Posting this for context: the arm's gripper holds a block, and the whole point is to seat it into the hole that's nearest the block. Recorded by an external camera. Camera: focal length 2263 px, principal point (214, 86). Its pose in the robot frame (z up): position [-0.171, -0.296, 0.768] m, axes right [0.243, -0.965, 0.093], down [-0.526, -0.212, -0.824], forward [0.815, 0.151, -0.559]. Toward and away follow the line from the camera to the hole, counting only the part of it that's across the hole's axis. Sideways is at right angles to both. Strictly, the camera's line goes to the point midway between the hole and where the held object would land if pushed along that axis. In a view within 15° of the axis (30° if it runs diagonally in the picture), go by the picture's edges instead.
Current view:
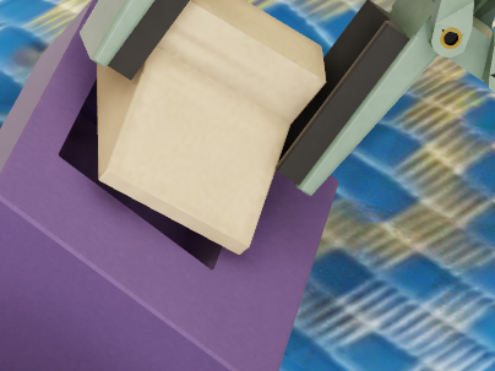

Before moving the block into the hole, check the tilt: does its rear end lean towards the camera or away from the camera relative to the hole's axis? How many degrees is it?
Away, 3°
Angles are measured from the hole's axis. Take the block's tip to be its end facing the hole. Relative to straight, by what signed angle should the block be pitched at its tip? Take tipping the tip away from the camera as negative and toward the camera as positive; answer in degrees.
-3°
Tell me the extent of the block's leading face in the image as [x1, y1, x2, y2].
[95, 52, 240, 255]
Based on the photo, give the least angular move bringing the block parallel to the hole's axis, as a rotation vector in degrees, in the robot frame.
[-4, -2, -1]
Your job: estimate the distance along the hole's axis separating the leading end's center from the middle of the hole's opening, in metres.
0.0028 m
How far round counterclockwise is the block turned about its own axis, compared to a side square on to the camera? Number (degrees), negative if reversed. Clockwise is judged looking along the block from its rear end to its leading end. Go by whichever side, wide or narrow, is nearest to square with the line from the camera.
33
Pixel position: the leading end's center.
(167, 153)
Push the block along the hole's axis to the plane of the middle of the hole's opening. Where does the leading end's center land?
(161, 159)
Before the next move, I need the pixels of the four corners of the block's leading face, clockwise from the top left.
(95, 52), (230, 129), (240, 255), (97, 179)
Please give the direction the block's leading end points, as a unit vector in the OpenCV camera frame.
[-0.64, 0.58, 0.50]
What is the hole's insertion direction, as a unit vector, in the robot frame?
[0.00, 0.52, -0.85]
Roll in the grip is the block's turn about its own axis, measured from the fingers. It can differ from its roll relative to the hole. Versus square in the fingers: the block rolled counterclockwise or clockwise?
Counterclockwise
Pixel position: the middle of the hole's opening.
(160, 158)
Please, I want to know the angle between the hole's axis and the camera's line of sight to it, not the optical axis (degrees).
54°
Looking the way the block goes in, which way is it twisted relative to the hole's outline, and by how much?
Counterclockwise, 19°
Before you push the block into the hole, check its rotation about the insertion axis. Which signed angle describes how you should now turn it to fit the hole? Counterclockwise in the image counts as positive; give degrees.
-19°
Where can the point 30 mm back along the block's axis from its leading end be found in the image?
(239, 88)
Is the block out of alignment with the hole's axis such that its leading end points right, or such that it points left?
Left
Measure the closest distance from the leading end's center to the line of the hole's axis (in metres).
0.0004 m
